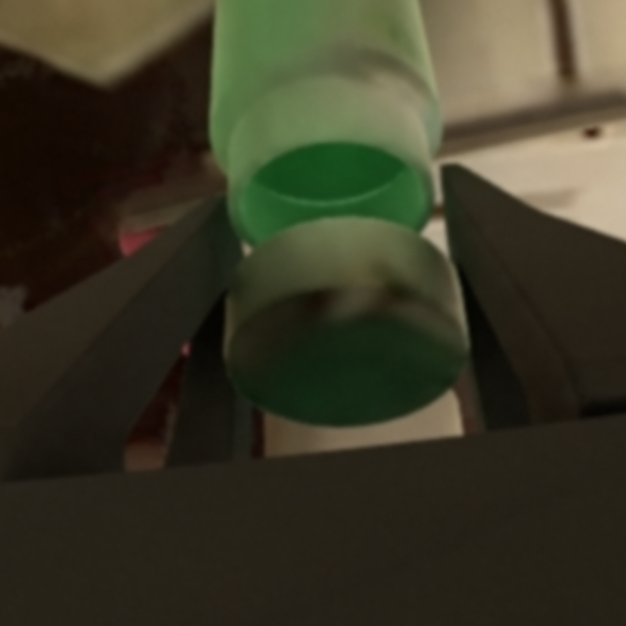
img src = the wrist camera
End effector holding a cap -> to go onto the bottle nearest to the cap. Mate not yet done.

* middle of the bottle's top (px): (332,210)
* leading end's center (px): (343,295)
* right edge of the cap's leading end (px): (458,288)
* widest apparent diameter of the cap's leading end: 231 px
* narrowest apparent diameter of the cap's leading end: 148 px
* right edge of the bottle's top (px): (437,203)
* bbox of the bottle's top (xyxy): [228, 134, 437, 275]
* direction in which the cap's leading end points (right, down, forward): [-0.02, -0.80, 0.60]
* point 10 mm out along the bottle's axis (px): (337,276)
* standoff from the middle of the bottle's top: 3.4 mm
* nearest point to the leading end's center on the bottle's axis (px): (334,232)
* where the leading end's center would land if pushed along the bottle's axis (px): (341,275)
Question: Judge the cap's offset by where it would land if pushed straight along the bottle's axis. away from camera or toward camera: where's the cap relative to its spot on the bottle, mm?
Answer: away from camera, 12.5 mm
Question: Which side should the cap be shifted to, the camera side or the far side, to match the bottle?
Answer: The camera side, 12.5 mm.
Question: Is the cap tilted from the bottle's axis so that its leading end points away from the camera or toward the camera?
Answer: away
